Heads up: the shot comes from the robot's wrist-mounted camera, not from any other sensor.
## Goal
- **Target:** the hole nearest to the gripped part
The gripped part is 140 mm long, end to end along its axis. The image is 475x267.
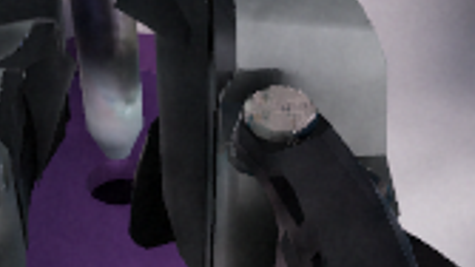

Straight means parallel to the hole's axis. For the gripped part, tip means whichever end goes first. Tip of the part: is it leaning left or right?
Right.

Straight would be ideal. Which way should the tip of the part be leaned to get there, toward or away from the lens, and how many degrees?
Away from the lens, 13°

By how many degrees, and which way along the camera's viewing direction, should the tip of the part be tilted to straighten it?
13° away from the camera

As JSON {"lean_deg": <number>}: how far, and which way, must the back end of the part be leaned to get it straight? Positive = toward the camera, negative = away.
{"lean_deg": 13}
